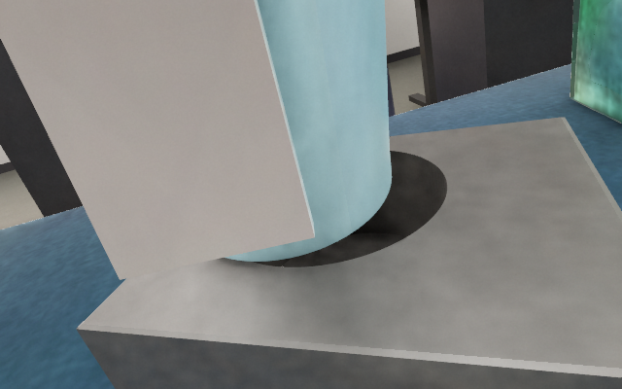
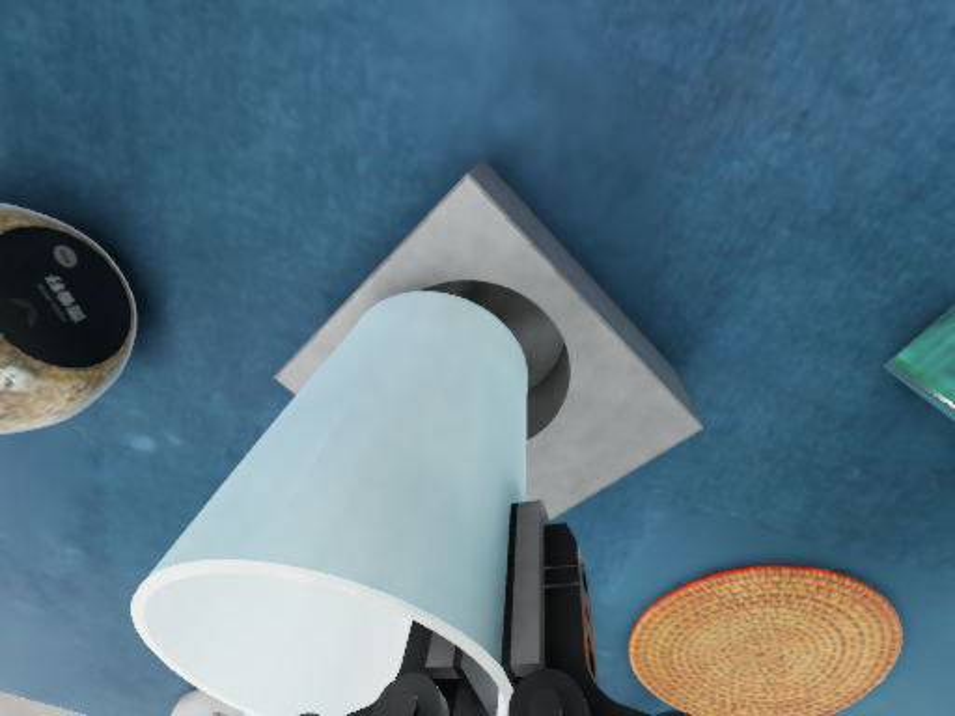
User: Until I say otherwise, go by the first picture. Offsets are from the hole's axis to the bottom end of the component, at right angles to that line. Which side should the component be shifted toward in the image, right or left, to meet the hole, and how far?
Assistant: Right, 12.5 mm

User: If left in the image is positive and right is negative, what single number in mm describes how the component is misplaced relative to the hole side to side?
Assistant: +12.5 mm

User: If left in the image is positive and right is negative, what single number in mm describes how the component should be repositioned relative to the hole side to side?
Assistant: -12.5 mm

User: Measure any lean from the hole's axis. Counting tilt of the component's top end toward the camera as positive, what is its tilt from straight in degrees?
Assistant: 9°

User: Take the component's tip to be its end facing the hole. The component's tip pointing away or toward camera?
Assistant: away
